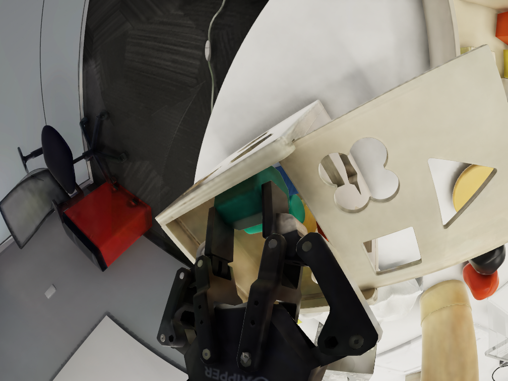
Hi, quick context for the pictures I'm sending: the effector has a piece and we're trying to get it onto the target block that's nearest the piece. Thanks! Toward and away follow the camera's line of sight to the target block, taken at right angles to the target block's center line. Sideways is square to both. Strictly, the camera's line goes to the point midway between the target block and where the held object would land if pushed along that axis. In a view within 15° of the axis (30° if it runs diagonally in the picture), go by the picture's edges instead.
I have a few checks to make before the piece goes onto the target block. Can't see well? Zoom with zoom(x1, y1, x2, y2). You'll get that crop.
zoom(230, 130, 340, 240)
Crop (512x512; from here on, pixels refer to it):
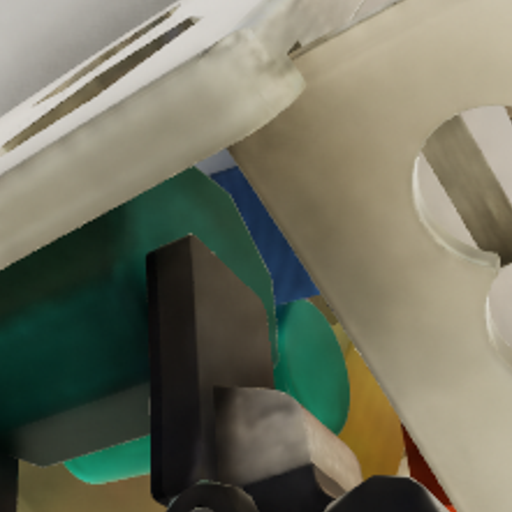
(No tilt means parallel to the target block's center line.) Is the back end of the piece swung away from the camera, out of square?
No
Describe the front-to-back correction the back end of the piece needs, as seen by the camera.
Leaning away from the camera
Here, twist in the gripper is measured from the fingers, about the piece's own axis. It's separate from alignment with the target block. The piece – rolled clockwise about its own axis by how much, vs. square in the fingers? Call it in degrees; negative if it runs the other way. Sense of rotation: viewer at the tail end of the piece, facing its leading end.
-1
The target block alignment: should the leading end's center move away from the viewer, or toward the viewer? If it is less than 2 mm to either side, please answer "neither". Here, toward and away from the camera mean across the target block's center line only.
Away
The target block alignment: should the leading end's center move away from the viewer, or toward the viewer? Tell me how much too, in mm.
2.5 mm away
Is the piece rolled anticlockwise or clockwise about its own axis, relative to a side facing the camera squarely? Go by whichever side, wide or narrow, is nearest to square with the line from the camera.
Clockwise
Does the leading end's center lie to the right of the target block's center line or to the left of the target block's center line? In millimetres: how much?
7.4 mm left
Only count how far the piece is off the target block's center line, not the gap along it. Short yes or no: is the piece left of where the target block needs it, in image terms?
Yes
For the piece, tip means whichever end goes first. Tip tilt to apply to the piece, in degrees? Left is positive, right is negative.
+10°
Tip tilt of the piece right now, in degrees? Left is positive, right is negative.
-10°
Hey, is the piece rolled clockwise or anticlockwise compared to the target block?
Anticlockwise
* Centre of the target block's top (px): (225, 247)
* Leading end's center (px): (155, 276)
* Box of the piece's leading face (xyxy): [45, 182, 279, 359]
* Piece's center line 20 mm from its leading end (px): (98, 318)
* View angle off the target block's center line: 34 degrees
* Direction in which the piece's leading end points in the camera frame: [0.48, -0.32, 0.82]
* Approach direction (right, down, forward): [0.39, -0.49, 0.78]
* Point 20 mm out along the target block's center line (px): (191, 300)
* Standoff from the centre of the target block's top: 23.3 mm
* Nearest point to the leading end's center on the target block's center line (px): (185, 310)
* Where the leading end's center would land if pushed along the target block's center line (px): (199, 216)
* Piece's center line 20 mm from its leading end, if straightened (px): (110, 339)
